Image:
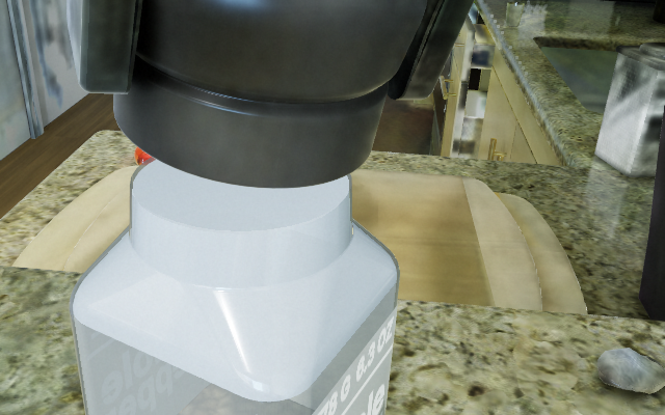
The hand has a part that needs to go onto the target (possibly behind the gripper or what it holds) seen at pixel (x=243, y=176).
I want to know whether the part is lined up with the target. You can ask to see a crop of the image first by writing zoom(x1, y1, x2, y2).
zoom(20, 0, 420, 400)
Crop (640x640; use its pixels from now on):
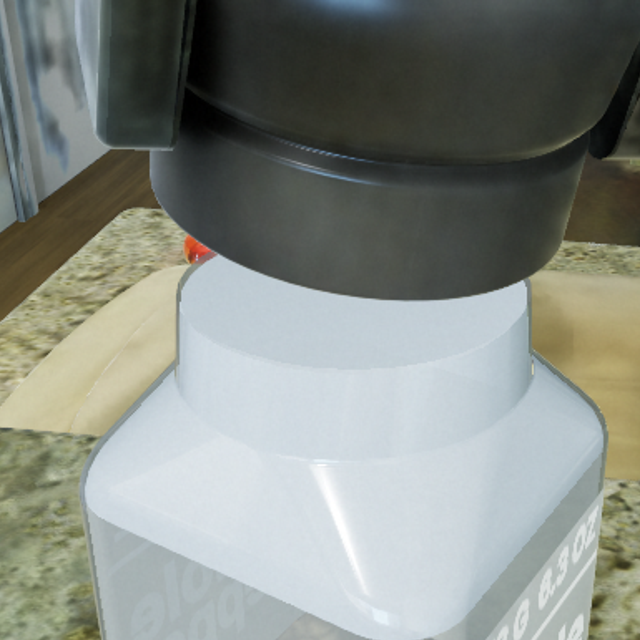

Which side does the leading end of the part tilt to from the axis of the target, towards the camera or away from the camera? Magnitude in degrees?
Away, 6 degrees

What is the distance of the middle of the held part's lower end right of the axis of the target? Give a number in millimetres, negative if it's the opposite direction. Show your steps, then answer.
Leading end at [363, 194], target at [358, 282]
Gap along the axis ≈ 11.1 mm
Pushed straight on, it lands at [364, 280]
Its miss has a component of 6.5 px right
Scale that way ≈ 8.37 px/mm
Offset = 6.5 / 8.37 = 0.8 mm
So: +0.8

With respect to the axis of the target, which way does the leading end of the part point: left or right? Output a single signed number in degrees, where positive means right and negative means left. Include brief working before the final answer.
Leading end at [363, 194]
20 mm back along its center line: [386, 25]
If it were straight, that would be at [360, 18]
The difference has a component of 26.1 px right
At about 9.46 px/mm, that's 26.1 / 9.46 = 2.8 mm
Its upper end leans asin(2.8 / 20) = 8° that way, so its leading end points left
So: -8

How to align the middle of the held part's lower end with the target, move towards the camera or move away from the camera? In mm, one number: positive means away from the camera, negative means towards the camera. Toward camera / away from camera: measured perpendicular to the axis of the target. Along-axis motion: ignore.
-0.3

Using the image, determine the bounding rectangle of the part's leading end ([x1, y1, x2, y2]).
[150, 111, 561, 305]

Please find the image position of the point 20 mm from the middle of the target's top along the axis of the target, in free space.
[355, 120]

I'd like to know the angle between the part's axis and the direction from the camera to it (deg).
64 degrees

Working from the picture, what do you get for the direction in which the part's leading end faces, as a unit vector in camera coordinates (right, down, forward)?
[-0.19, 0.83, 0.53]

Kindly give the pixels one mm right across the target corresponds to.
8.4
